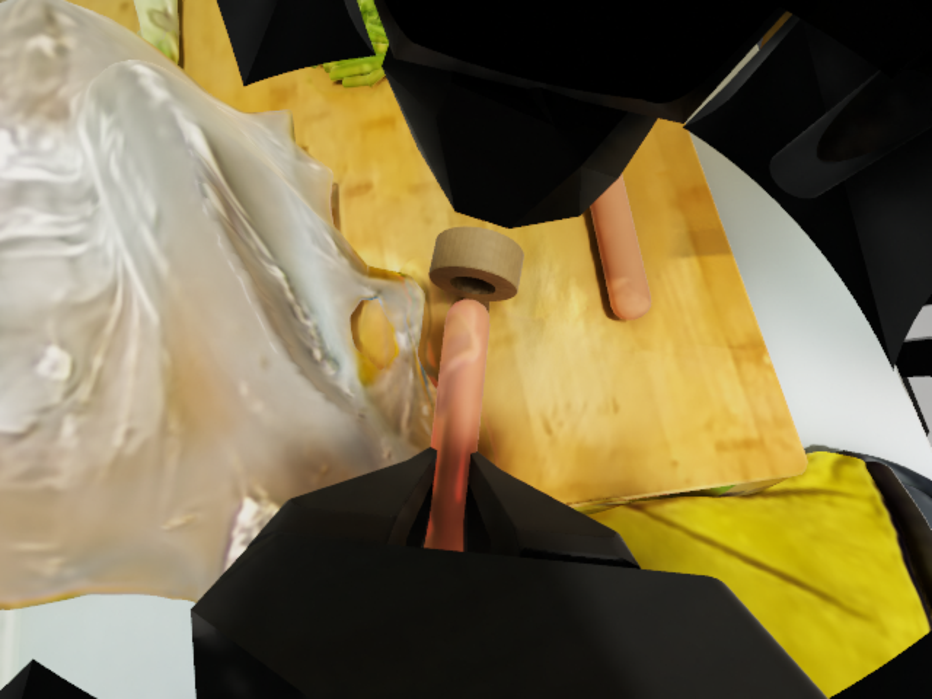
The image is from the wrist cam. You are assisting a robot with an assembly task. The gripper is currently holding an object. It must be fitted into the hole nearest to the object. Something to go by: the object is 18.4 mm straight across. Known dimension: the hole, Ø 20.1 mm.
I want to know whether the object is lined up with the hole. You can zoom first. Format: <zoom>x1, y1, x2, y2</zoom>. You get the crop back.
<zoom>350, 240, 570, 460</zoom>
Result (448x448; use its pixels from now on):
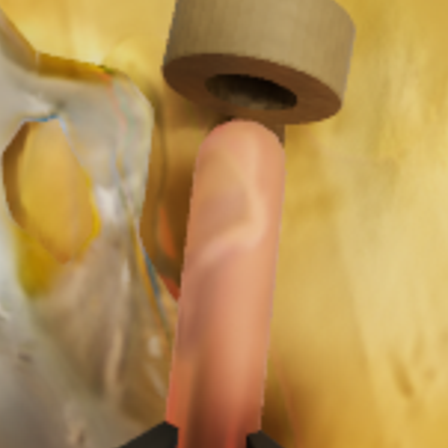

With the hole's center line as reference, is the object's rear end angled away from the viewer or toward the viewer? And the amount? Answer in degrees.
Away, 1°

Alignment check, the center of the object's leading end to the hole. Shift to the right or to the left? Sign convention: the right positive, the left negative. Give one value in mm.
-0.1

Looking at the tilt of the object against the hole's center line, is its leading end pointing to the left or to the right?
Left

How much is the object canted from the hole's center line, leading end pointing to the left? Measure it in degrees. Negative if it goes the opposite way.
+5
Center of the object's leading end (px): (246, 120)
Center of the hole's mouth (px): (251, 93)
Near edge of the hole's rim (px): (254, 76)
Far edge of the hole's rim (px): (248, 108)
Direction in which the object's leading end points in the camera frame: [0.11, -0.99, 0.10]
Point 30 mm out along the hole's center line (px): (224, 230)
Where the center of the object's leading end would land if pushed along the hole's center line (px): (252, 89)
